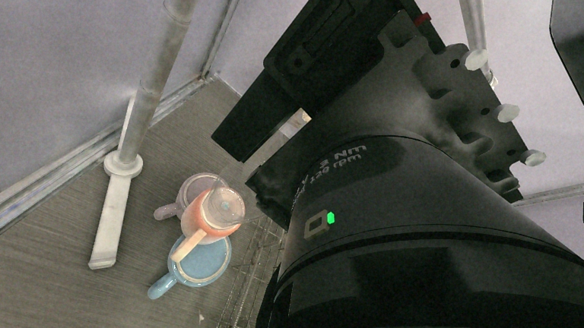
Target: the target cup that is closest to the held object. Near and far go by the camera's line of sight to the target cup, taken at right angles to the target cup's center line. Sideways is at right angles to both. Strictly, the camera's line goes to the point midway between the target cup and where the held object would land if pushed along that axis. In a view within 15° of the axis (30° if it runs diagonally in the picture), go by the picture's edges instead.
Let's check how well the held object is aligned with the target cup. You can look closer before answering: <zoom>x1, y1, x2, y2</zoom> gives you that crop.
<zoom>190, 130, 310, 250</zoom>
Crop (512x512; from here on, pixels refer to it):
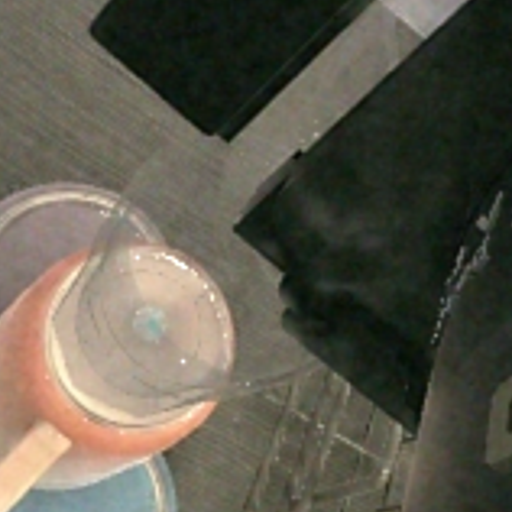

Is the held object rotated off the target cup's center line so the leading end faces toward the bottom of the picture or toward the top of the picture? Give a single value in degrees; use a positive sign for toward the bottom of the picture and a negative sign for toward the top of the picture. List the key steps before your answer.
Leading end at (320,233)
10 mm back along its center line: (339,222)
If it were straight, that would be at (340,220)
The difference has a component of 0.8 px toward the bottom of the picture
At about 3.65 px/mm, that's 0.8 / 3.65 = 0.2 mm
Its back end leans asin(0.2 / 10) = 1° that way, so its leading end points toward the top of the picture
=> -1

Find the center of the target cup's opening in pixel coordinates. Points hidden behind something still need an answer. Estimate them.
(253,249)

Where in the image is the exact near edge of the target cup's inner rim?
(152,316)

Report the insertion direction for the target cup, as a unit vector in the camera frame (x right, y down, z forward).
[-0.62, 0.42, 0.66]

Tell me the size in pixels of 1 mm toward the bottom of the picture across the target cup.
3.2

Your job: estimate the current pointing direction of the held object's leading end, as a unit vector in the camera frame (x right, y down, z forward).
[-0.62, 0.39, 0.68]

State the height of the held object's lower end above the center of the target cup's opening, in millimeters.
32.1 mm

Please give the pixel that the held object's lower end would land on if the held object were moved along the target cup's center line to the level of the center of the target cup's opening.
(266,269)

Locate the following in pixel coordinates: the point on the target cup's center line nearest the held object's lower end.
(306,211)
